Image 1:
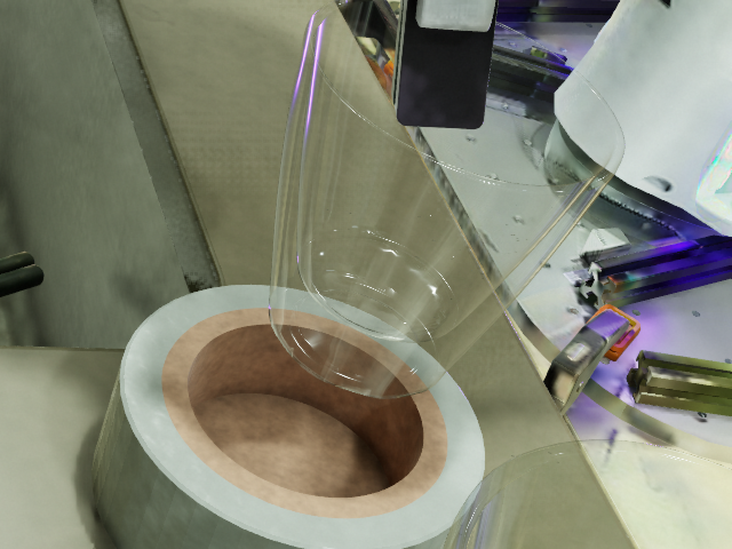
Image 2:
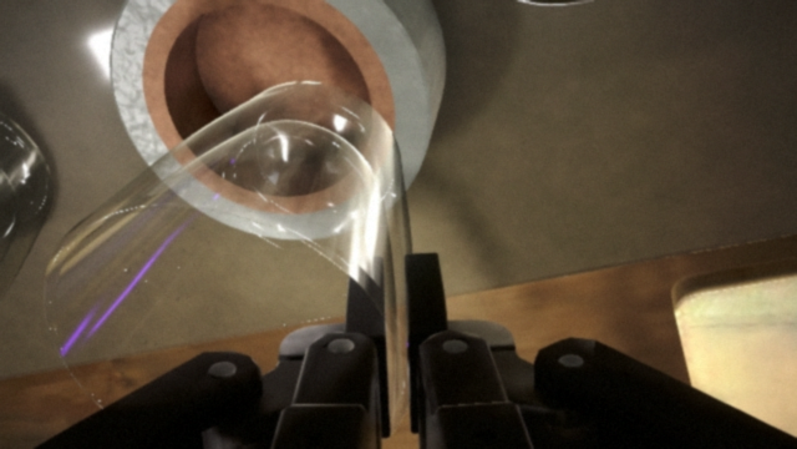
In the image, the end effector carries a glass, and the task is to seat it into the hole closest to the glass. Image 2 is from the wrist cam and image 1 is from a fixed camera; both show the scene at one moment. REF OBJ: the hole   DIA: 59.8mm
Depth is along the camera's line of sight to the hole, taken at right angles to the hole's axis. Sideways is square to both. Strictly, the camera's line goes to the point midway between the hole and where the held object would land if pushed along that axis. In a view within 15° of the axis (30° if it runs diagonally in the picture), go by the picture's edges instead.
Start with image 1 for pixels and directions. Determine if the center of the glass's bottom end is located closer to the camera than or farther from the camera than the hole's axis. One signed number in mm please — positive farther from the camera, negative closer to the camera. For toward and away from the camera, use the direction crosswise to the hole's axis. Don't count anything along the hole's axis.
18

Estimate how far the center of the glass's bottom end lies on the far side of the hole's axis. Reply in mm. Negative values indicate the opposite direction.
18

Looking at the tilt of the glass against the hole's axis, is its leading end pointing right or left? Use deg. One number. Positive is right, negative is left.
-2

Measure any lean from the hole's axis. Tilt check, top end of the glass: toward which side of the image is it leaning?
Right
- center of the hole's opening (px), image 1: [307, 406]
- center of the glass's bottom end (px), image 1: [355, 336]
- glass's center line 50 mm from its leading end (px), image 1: [429, 178]
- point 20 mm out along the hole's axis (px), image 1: [331, 345]
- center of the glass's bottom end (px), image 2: [317, 156]
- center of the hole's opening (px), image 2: [267, 106]
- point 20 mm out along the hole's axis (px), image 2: [244, 141]
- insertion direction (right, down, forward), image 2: [0.17, -0.57, 0.81]
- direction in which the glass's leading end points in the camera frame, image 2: [0.17, -0.60, 0.78]
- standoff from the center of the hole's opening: 11 mm
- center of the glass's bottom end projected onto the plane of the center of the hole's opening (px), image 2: [327, 136]
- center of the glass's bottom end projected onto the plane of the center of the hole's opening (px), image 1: [342, 370]

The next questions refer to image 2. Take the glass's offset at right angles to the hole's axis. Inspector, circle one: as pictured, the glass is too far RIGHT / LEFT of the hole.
Right

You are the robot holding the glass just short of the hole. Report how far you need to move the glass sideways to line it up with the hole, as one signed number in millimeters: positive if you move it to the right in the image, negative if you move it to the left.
-19 mm
